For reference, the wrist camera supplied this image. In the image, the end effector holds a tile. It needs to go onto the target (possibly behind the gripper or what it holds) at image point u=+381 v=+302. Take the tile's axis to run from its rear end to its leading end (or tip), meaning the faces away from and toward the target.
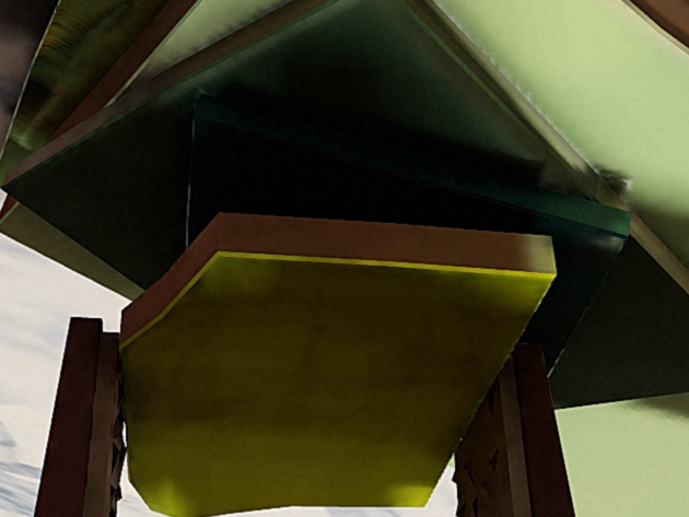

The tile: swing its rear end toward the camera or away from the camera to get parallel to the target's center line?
Away
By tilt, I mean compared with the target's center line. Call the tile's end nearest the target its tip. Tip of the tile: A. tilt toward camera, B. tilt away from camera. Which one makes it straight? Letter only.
A
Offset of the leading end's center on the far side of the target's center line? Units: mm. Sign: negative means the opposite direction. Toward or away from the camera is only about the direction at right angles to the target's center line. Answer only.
+3.3
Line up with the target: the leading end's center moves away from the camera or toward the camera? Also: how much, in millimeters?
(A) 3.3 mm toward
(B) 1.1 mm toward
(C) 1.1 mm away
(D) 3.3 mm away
A
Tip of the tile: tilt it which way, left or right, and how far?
13.2° to the right
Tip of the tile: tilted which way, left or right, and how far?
13.2° to the left
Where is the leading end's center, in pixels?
(298, 385)
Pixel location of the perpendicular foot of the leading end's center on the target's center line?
(361, 388)
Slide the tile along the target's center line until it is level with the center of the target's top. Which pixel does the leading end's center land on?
(320, 301)
